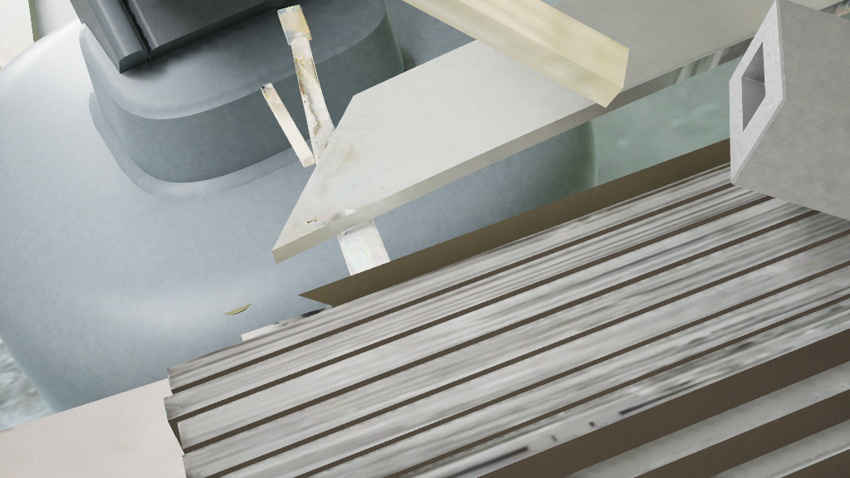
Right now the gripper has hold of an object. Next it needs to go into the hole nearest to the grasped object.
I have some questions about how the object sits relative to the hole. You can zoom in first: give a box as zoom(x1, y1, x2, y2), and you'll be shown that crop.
zoom(440, 0, 850, 410)
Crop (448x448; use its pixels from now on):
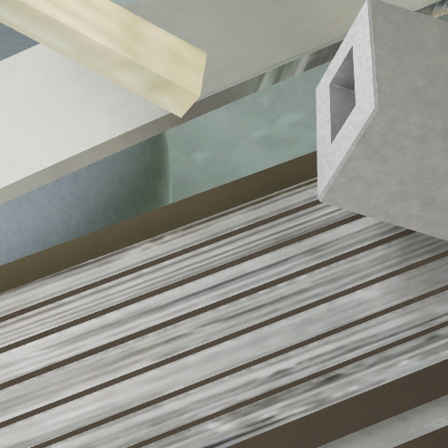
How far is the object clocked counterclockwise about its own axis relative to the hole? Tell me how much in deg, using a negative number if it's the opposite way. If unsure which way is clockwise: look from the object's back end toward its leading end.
2
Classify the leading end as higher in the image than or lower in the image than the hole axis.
lower
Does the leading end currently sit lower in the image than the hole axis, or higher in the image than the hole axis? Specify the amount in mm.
lower, 6.4 mm
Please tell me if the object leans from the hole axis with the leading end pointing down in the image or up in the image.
down
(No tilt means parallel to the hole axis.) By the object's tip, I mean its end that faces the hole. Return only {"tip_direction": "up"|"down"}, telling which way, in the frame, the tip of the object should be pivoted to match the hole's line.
{"tip_direction": "up"}
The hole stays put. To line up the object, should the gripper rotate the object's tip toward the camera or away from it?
Rotate the tip 5° toward the camera.
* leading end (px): (195, 85)
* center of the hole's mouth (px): (341, 94)
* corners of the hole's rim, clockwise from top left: (352, 43), (355, 105), (331, 145), (329, 84)
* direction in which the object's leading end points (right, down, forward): [0.88, 0.44, 0.16]
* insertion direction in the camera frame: [0.96, 0.29, 0.05]
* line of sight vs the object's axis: 76 deg
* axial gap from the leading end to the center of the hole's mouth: 26.7 mm
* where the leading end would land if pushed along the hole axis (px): (331, 127)
